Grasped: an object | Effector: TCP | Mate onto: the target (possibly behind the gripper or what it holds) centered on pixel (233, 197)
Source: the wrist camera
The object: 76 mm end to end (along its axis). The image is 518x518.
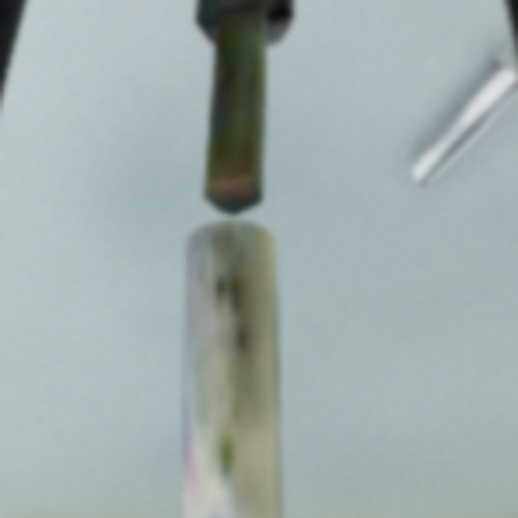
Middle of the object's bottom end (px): (231, 245)
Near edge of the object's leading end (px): (231, 220)
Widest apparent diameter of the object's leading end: 91 px
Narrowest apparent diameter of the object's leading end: 47 px
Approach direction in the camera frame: [0.01, -0.92, 0.39]
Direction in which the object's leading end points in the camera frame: [0.00, -0.96, 0.29]
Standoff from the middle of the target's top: 6.2 mm
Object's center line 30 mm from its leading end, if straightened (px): (228, 443)
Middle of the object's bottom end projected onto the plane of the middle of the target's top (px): (232, 210)
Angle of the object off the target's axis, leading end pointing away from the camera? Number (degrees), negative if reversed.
-6
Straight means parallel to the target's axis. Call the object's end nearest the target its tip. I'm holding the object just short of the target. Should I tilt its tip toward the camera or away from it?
Away from the camera.
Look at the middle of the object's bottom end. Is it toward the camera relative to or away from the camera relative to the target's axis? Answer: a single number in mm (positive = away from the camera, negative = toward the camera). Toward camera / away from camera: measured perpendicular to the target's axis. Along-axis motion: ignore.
2.7
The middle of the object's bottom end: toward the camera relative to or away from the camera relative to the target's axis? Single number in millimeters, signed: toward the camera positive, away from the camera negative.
-2.7
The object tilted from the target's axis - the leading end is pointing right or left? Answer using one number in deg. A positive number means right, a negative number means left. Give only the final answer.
-1
